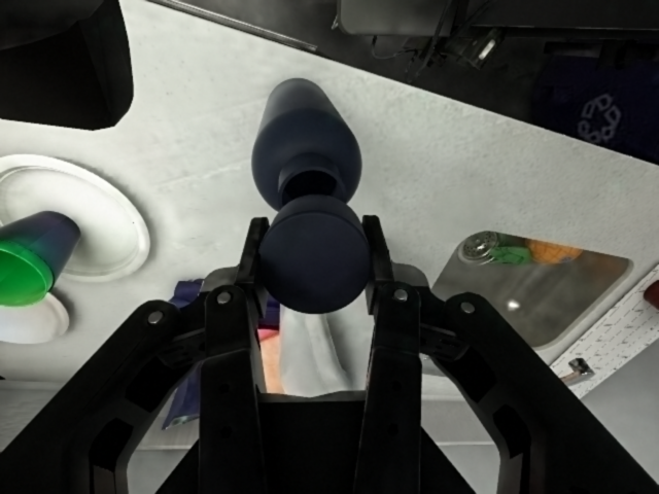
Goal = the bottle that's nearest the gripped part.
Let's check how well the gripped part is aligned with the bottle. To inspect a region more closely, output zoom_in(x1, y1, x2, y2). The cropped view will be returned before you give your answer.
zoom_in(230, 130, 420, 320)
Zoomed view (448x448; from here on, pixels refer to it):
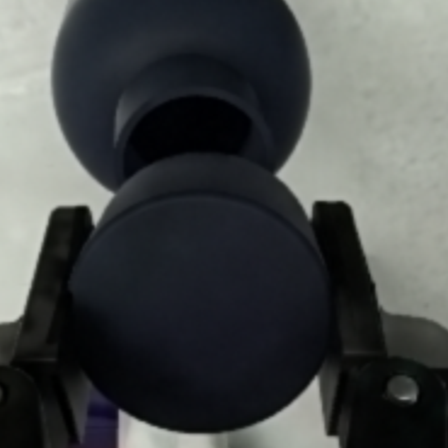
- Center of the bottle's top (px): (195,165)
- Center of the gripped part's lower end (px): (205,259)
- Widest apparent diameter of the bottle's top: 164 px
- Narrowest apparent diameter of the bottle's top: 147 px
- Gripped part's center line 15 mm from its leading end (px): (203,290)
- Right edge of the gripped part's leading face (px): (315,245)
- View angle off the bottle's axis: 26.3°
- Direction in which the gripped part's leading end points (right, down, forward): [-0.01, -0.38, 0.93]
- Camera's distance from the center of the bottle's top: 15.9 cm
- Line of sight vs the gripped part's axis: 20.9°
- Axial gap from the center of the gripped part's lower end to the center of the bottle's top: 30.6 mm
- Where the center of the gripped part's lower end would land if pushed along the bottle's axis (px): (194,185)
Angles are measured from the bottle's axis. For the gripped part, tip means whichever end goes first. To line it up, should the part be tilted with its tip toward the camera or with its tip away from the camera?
Tilt it 13.6° with its tip toward the camera.
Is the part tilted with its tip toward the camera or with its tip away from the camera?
It's tilted 13.6° with its tip away from the camera.
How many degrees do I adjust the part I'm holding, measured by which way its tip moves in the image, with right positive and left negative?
-4.7°
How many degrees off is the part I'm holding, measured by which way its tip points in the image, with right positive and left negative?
4.7°
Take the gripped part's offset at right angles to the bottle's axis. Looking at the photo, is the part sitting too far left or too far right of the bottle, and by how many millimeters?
Too far left, 1.0 mm
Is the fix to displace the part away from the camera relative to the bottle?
No
